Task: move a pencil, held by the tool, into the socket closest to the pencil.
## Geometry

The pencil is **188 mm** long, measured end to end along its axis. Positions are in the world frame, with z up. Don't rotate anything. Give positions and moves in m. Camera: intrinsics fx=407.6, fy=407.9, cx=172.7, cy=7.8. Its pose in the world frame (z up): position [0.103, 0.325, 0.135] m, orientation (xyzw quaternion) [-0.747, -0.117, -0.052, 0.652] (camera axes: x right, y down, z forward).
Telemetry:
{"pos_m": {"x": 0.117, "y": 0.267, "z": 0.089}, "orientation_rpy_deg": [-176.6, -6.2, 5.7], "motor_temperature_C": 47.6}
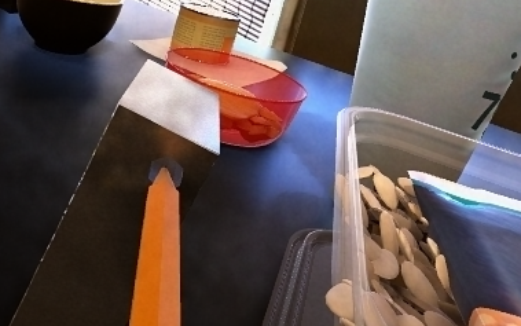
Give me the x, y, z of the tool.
{"x": 0.117, "y": 0.267, "z": 0.089}

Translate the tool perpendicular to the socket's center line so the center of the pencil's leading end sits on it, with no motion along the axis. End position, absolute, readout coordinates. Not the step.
{"x": 0.118, "y": 0.267, "z": 0.087}
